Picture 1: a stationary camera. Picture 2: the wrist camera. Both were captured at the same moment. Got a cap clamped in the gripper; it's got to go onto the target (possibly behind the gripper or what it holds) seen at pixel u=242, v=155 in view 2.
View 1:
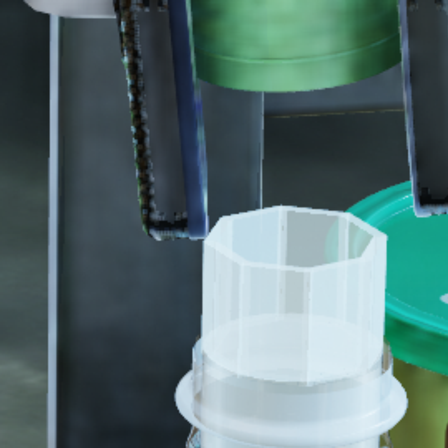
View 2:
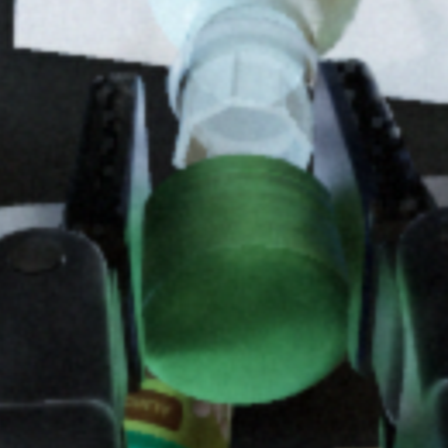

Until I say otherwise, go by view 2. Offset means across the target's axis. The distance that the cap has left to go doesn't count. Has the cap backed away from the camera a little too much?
No
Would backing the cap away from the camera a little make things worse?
No
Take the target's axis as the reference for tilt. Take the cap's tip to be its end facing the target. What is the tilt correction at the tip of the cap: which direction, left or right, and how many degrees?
Right, 5°
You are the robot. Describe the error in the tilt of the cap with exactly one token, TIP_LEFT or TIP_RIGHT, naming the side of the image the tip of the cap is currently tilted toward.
TIP_LEFT
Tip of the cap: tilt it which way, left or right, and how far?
5° to the right
